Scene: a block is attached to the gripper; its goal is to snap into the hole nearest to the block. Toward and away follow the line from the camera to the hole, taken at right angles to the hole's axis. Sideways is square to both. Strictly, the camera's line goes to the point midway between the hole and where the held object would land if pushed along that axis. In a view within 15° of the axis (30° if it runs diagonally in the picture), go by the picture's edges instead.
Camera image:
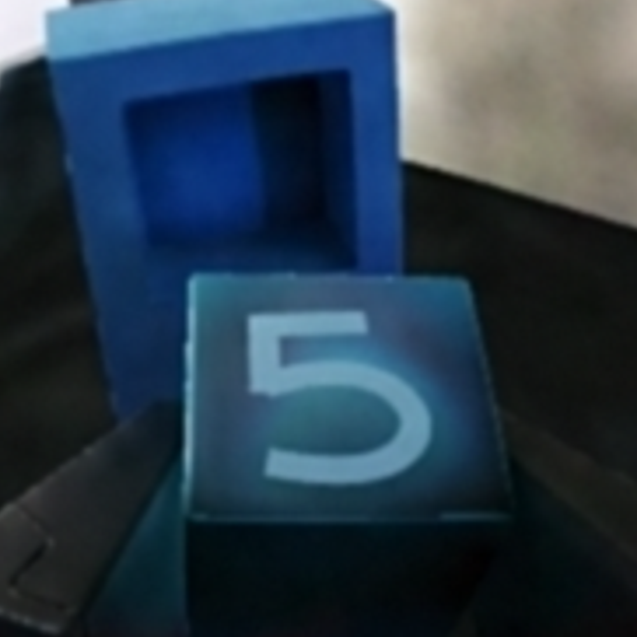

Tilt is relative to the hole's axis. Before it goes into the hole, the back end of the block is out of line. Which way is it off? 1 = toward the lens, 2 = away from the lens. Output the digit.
2
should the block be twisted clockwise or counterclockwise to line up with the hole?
counterclockwise
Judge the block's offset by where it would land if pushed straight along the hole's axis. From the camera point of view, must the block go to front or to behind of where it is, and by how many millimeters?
To front, 6.6 mm
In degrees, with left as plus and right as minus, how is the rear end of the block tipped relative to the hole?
+16°
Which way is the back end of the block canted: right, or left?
It's canted left.
